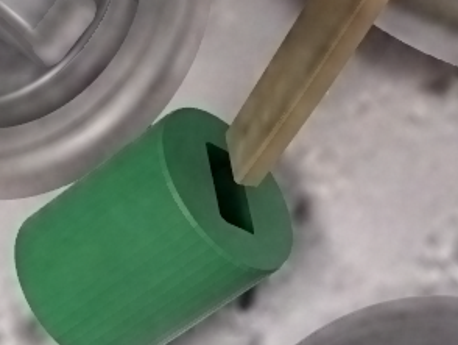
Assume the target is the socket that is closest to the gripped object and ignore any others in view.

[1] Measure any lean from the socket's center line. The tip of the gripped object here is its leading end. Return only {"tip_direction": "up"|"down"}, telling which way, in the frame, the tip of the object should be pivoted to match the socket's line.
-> {"tip_direction": "up"}

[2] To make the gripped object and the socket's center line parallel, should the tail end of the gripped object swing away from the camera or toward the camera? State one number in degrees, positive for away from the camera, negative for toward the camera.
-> 17

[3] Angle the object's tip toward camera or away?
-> toward

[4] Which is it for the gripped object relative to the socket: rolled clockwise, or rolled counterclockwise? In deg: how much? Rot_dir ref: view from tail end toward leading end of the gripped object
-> clockwise, 1°

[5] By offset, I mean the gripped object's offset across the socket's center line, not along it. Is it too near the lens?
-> Yes
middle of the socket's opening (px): (229, 187)
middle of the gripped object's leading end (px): (240, 158)
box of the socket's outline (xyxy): [204, 139, 255, 235]
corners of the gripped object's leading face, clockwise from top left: (224, 130), (246, 134), (257, 187), (234, 184)
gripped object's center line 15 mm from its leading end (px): (298, 71)
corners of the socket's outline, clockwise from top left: (204, 139), (237, 157), (255, 235), (220, 219)
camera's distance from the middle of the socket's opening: 17.3 cm
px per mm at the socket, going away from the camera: 4.2
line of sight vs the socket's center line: 62°
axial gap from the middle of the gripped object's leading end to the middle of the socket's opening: 4.1 mm
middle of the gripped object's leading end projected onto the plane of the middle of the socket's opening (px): (214, 177)
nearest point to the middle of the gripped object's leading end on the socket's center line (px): (256, 168)
